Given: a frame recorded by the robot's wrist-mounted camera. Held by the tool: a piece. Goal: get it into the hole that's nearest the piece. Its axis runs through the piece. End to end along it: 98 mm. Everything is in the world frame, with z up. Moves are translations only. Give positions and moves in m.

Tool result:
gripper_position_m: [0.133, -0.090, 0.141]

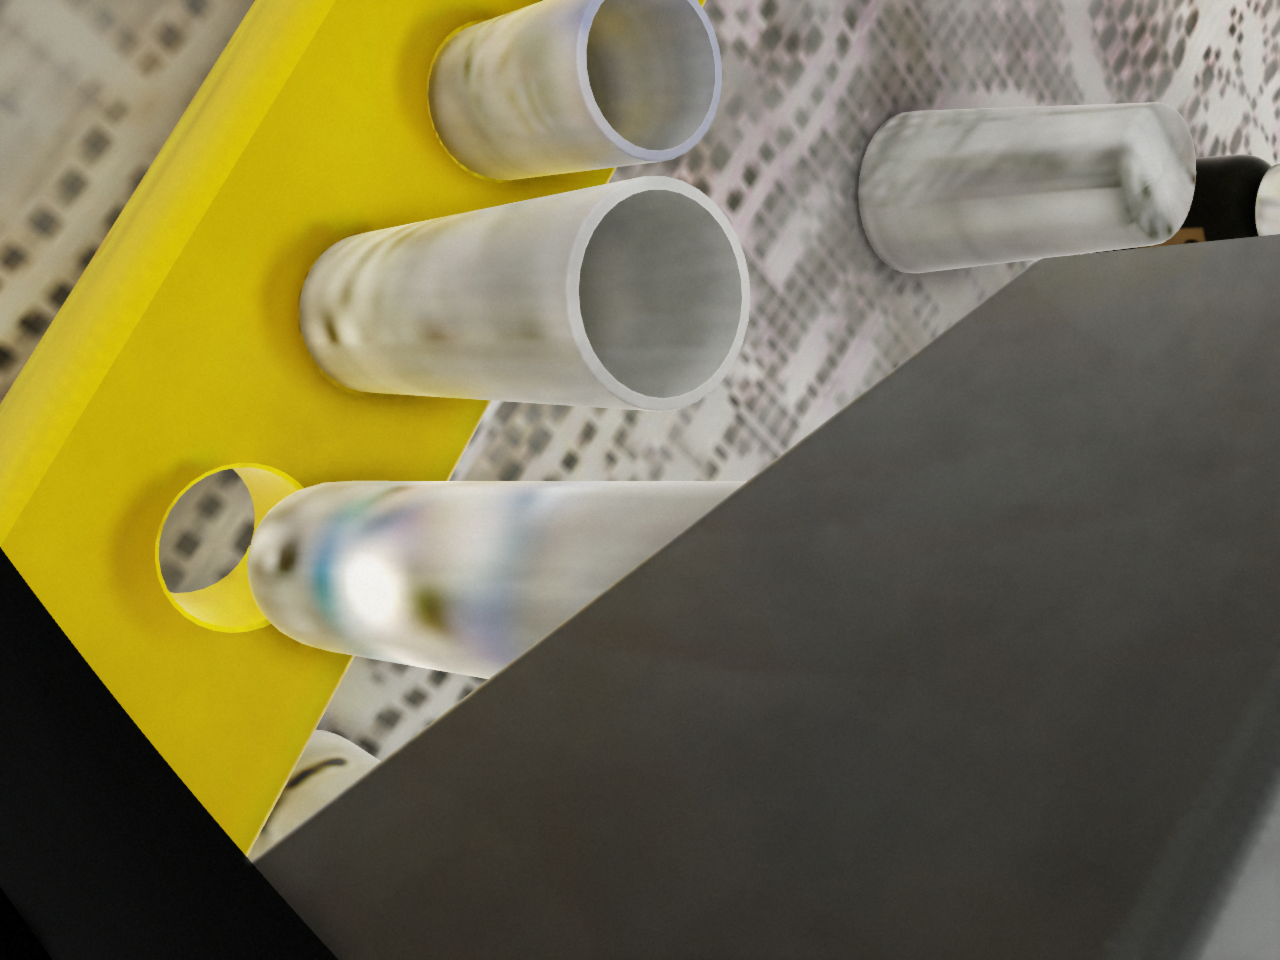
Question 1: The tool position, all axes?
[0.133, -0.090, 0.141]

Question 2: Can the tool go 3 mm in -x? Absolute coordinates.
[0.130, -0.090, 0.141]
